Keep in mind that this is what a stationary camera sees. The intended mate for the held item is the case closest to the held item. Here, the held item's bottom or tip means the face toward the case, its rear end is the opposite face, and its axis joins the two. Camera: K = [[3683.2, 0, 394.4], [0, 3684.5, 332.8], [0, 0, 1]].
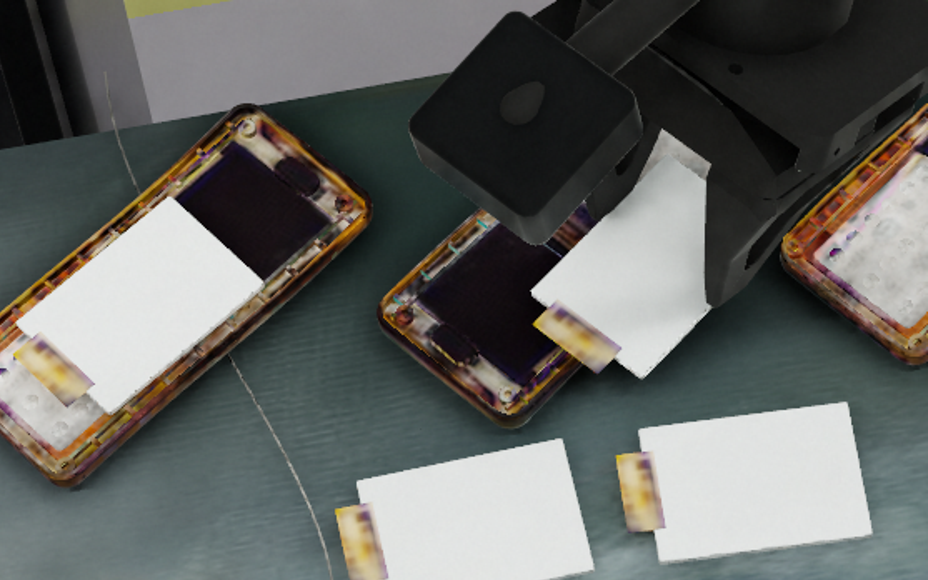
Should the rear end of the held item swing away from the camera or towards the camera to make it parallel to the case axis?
Away
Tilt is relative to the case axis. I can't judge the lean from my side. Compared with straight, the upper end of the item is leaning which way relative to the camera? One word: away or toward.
toward
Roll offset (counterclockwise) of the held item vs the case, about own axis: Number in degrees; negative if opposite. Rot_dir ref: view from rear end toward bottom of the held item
2
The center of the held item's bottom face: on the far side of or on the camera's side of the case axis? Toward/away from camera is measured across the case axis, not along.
Camera's side
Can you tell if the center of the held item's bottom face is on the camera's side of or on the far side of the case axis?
Camera's side
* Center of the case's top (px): [588, 229]
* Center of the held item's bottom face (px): [655, 266]
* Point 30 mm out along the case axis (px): [585, 172]
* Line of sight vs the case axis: 31°
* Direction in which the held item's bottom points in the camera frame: [0.10, 0.46, 0.88]
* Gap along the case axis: 6.7 mm
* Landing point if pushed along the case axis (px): [655, 279]
